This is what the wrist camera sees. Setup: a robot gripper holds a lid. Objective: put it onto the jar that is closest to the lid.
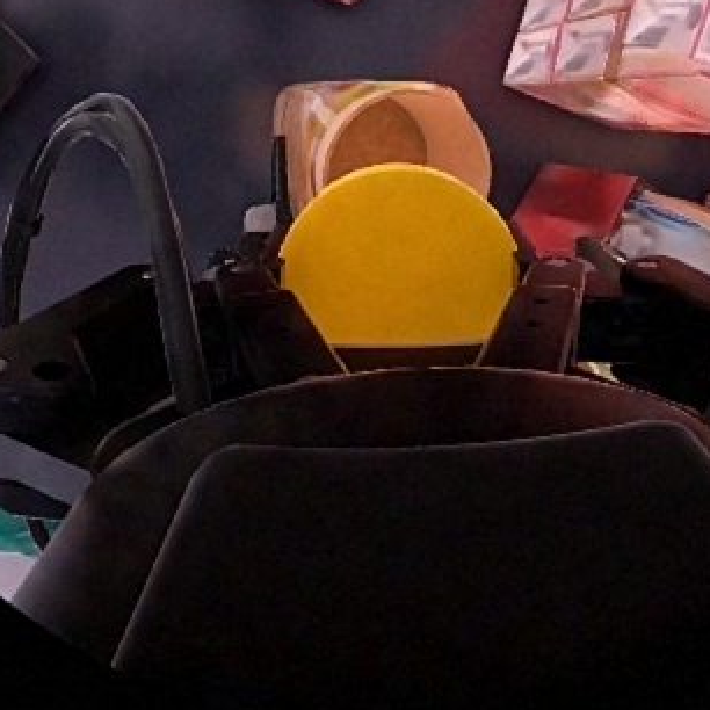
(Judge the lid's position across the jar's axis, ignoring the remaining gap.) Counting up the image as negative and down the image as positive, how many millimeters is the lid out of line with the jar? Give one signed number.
+21.7 mm
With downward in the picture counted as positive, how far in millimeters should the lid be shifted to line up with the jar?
-21.7 mm
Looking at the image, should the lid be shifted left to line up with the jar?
No
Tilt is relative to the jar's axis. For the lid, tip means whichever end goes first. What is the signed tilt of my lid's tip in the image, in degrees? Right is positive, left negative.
15.9°
